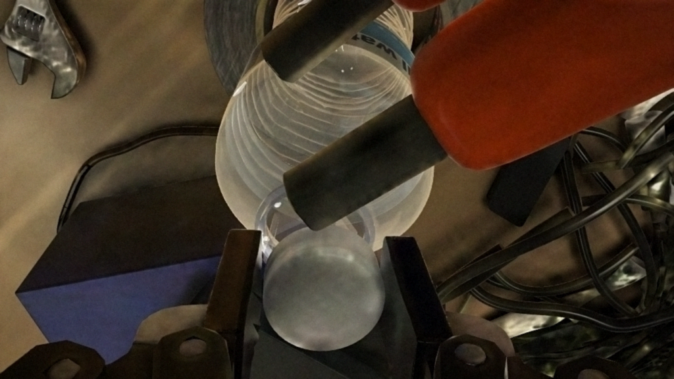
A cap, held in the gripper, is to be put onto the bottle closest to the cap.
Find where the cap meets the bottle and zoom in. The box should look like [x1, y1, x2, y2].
[230, 160, 430, 360]
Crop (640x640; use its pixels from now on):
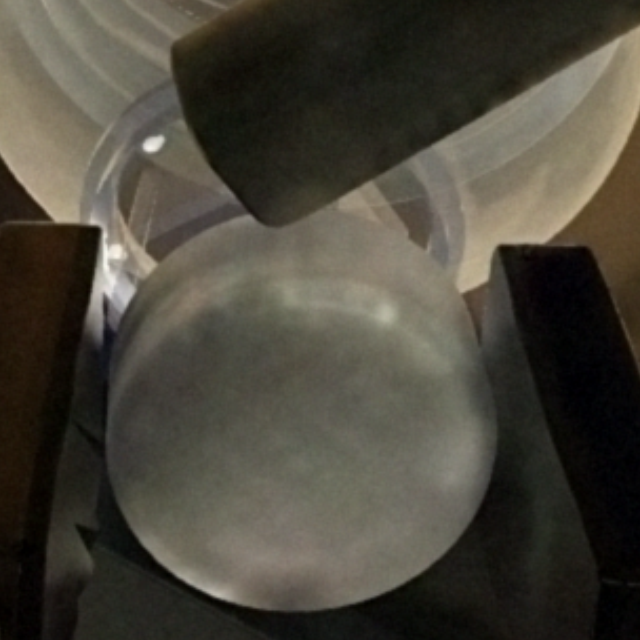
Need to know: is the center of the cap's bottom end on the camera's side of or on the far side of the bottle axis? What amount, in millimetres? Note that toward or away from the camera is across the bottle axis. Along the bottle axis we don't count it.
far side, 1 mm
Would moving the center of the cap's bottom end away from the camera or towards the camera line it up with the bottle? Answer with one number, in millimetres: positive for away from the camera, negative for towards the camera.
-1
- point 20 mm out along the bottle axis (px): [217, 500]
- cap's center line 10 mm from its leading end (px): [300, 456]
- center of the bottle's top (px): [251, 307]
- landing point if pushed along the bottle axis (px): [301, 331]
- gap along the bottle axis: 5 mm
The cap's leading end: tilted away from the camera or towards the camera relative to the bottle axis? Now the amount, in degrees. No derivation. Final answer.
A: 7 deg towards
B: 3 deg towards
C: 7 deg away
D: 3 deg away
C
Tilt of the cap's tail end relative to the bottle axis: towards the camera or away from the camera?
towards
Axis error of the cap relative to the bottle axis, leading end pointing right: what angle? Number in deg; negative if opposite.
-6
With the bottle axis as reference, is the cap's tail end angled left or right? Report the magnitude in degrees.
right, 6 deg
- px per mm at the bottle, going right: 13.8
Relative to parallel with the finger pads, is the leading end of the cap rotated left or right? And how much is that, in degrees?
left, 1 deg
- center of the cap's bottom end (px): [295, 373]
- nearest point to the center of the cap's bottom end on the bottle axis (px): [244, 349]
